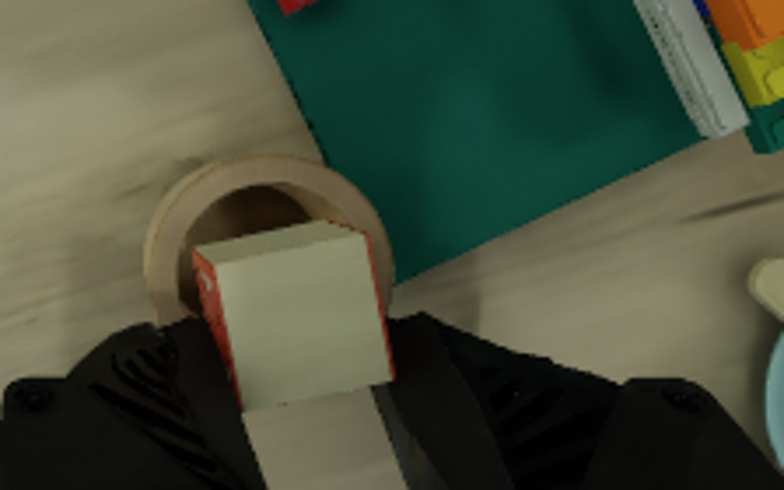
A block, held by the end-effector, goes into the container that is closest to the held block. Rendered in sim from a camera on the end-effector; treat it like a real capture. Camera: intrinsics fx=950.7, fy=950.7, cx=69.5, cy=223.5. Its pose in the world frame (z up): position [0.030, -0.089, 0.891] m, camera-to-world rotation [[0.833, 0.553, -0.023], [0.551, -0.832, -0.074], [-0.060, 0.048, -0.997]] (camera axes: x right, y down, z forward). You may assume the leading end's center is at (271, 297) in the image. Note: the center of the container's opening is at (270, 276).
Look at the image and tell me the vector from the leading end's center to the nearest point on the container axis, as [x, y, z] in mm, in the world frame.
[0.8, 3.8, 0.0]
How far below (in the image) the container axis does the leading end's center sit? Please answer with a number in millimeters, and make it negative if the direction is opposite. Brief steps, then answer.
Leading end at (271, 297), container at (270, 276)
Gap along the axis ≈ 19.6 mm
Pushed straight in, it lands at (259, 287)
Its miss has a component of 11.3 px down in the image
Scale that way ≈ 4.17 px/mm
Offset = 11.3 / 4.17 = 2.7 mm
=> 2.7
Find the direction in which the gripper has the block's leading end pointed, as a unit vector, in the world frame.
[-0.08, 0.00, -1.00]
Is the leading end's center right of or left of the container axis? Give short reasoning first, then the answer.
Leading end at (271, 297), container at (270, 276)
Gap along the axis ≈ 19.6 mm
Pushed straight in, it lands at (259, 287)
Its miss has a component of 11.7 px left
Scale that way ≈ 4.23 px/mm
Offset = 11.7 / 4.23 = 2.8 mm
=> Left
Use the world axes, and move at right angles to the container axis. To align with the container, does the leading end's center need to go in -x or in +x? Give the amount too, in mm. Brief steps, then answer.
Move right ≈ 2.8 mm, along [0.83, 0.55, 0.00]
Move down in the image ≈ -2.7 mm, along [0.55, -0.83, 0.00]
x: 2.8 × 0.83 + -2.7 × 0.55 = 0.8 mm
=> 0.8 mm +x
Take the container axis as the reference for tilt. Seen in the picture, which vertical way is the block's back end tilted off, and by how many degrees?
Down, 3°
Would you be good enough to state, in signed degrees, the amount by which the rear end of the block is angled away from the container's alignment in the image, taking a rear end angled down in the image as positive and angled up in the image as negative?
+3°
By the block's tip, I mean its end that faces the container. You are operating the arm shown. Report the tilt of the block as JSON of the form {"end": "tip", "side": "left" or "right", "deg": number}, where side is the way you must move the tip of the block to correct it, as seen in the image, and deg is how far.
{"end": "tip", "side": "right", "deg": 4}
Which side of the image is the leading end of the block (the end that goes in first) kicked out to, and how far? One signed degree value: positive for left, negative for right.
4°
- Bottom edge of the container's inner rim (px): (269, 368)
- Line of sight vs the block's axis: 15°
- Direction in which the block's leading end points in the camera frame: [0.00, -0.09, 1.00]
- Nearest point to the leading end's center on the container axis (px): (284, 285)
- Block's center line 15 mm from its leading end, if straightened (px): (282, 306)
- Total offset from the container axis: 3.9 mm
